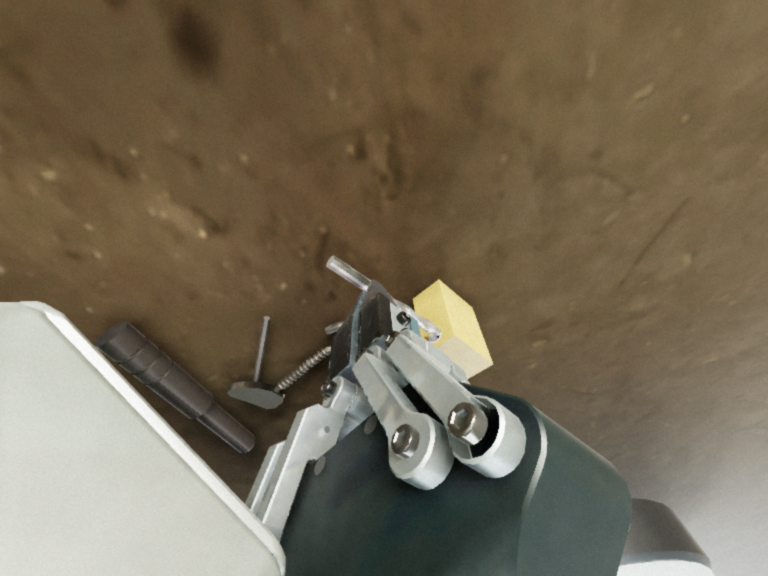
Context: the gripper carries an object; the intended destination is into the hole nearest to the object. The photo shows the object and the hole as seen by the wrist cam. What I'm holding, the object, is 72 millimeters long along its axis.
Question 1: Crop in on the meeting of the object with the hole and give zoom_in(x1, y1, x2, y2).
zoom_in(380, 270, 480, 370)
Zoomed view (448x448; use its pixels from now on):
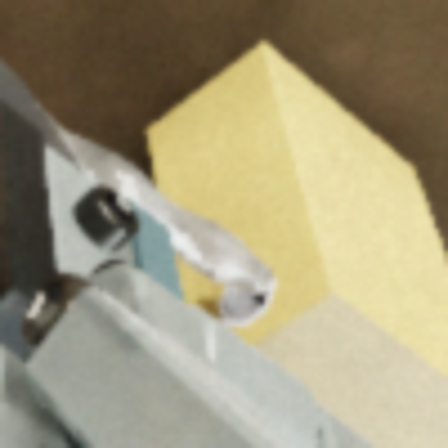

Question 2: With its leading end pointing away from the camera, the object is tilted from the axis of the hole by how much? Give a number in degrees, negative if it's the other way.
-1

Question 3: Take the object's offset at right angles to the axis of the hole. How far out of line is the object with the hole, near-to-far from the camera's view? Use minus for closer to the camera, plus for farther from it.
-2 mm
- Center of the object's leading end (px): x=255, y=279
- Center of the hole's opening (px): x=246, y=295
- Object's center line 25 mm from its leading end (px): x=109, y=182
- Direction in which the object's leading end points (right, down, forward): [0.73, 0.50, 0.47]
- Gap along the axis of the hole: 2 mm
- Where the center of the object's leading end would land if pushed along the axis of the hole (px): x=265, y=287
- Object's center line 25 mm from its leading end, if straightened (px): x=115, y=177
